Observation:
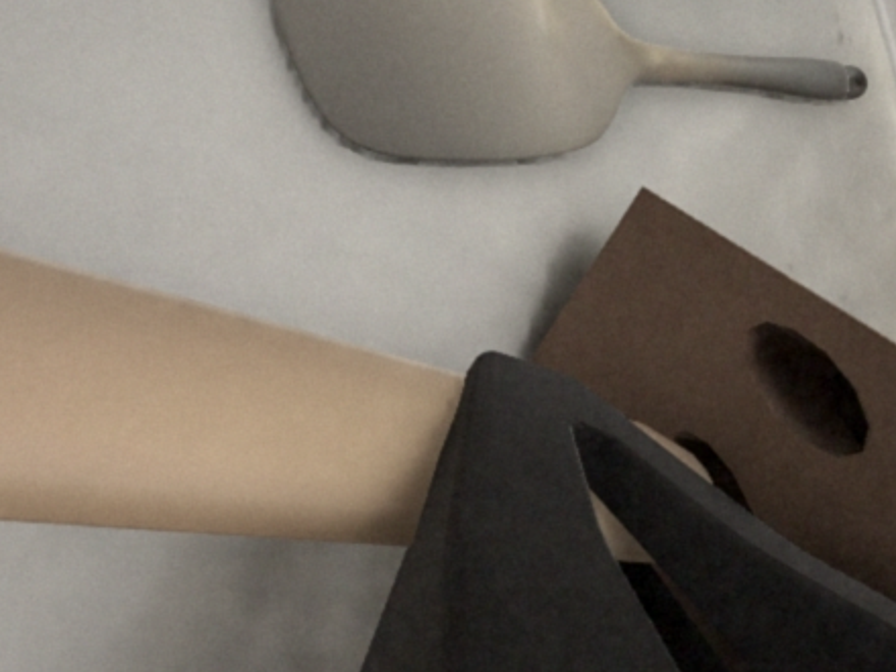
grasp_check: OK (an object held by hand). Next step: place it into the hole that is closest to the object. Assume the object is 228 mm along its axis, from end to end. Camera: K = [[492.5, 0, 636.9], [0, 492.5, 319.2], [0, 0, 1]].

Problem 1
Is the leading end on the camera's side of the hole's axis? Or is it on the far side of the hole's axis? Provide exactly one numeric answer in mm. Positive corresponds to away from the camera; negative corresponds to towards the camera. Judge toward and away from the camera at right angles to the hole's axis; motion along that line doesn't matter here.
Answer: -1.9
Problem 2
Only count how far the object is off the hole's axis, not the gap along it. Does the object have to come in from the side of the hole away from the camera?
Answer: No
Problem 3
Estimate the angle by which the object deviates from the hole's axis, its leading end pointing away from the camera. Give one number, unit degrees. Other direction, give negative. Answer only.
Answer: 0
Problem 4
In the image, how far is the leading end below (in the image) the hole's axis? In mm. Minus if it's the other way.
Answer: -0.5
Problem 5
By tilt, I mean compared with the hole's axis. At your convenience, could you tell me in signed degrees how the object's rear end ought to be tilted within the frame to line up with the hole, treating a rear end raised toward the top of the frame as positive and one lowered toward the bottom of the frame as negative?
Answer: -2°
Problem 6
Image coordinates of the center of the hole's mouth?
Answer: (708, 497)
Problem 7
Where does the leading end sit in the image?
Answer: (692, 492)
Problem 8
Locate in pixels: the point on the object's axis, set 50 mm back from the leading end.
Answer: (333, 427)
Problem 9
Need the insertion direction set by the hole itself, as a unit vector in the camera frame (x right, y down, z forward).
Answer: [0.69, 0.31, 0.65]
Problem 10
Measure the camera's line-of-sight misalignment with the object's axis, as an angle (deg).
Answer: 38 degrees
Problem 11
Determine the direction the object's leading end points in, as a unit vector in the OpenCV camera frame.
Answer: [0.69, 0.34, 0.64]
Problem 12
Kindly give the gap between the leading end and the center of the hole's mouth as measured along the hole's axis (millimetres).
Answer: 6.6 mm
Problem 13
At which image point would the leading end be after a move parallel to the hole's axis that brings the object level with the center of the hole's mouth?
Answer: (718, 496)
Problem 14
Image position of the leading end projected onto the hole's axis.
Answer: (682, 494)
